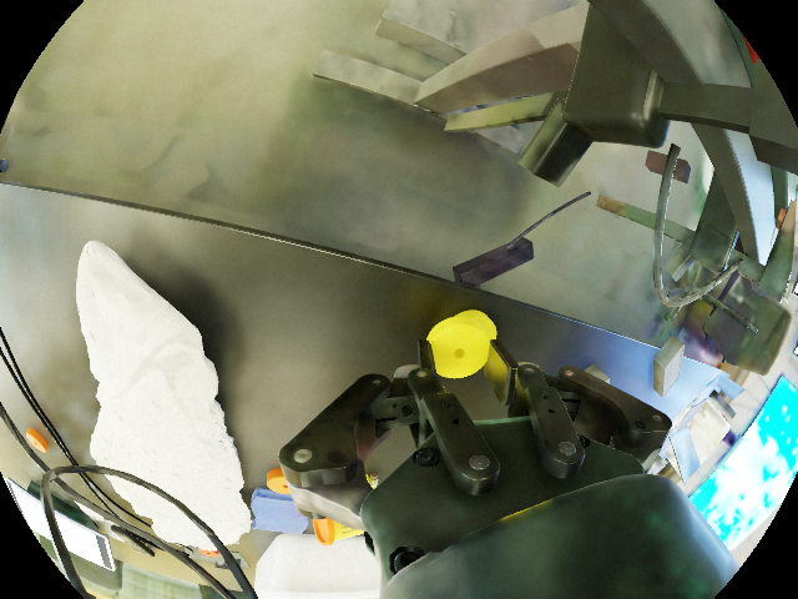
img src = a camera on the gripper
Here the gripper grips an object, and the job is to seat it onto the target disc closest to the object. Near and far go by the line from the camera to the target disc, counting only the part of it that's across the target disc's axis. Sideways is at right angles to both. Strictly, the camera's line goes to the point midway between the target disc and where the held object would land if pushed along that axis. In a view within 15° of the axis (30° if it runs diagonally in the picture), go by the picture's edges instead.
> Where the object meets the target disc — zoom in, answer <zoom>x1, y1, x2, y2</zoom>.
<zoom>290, 220, 490, 420</zoom>
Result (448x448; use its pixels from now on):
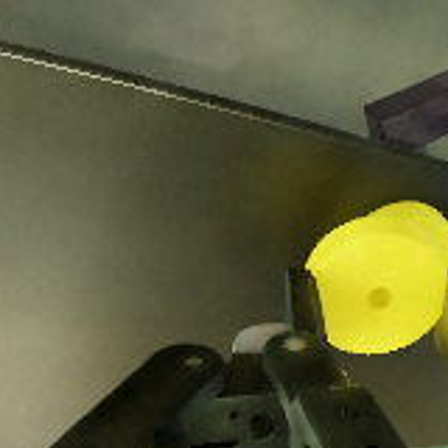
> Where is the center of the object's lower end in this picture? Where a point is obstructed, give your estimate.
[372, 275]
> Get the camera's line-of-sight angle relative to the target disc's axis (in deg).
46
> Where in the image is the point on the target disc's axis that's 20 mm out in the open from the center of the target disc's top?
[440, 318]
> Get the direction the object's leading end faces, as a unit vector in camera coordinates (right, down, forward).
[-0.01, -0.41, 0.91]
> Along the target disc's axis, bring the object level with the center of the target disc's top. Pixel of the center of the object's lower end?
[362, 260]
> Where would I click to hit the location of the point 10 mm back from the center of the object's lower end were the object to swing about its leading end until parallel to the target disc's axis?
[387, 298]
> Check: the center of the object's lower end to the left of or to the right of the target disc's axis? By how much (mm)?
8 mm left
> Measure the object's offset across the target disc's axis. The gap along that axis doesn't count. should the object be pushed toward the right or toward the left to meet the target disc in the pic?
toward the right
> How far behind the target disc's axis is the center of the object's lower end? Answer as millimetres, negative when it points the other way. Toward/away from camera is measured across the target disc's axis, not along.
-14
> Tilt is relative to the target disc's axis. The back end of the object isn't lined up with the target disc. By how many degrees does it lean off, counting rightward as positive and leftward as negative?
-8°
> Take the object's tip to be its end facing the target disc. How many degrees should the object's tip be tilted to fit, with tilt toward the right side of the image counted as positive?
-8°
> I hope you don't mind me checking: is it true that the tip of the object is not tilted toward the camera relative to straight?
Yes
